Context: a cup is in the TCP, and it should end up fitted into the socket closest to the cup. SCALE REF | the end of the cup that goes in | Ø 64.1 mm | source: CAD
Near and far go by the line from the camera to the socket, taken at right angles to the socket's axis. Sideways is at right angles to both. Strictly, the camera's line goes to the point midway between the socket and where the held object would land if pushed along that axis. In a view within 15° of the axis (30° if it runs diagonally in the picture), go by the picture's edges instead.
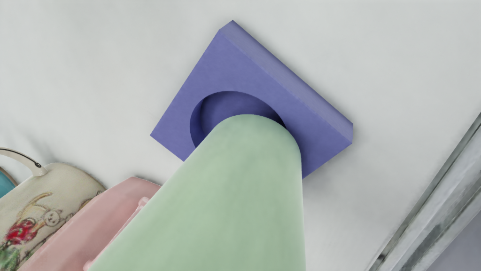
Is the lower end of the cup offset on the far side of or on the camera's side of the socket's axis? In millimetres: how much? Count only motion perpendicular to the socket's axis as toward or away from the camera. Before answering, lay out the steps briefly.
Leading end at (253, 154), socket at (237, 139)
Gap along the axis ≈ 3.1 mm
Pushed straight in, it lands at (254, 151)
Its miss has a component of 3.0 px away from the camera
Scale that way ≈ 1.2 px/mm
Offset = 3.0 / 1.2 = 2.5 mm
Answer: far side, 2.5 mm

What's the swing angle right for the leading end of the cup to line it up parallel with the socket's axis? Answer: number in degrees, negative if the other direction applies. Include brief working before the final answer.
Leading end at (253, 154)
50 mm back along its center line: (232, 211)
If it were straight, that would be at (226, 210)
The difference has a component of 5.5 px right
At about 1.95 px/mm, that's 5.5 / 1.95 = 2.8 mm
Its back end leans asin(2.8 / 50) = 3° that way, so its leading end points left
Answer: 3

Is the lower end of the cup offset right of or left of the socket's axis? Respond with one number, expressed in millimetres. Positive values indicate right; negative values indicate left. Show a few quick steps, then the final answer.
Leading end at (253, 154), socket at (237, 139)
Gap along the axis ≈ 3.1 mm
Pushed straight in, it lands at (254, 151)
Its miss has a component of 21.0 px right
Scale that way ≈ 1.54 px/mm
Offset = 21.0 / 1.54 = 13.6 mm
Answer: 13.6

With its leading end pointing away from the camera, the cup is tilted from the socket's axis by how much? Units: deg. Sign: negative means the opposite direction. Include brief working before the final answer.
Leading end at (253, 154)
50 mm back along its center line: (232, 211)
If it were straight, that would be at (226, 210)
The difference has a component of 2.3 px towards the camera
At about 1.26 px/mm, that's 2.3 / 1.26 = 1.8 mm
Its back end leans asin(1.8 / 50) = 2° that way, so its leading end points away from the camera
Answer: 2

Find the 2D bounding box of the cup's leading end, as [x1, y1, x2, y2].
[209, 113, 300, 189]

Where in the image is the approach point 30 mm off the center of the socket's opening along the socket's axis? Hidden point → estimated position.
(220, 167)

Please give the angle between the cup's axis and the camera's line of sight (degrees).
38°
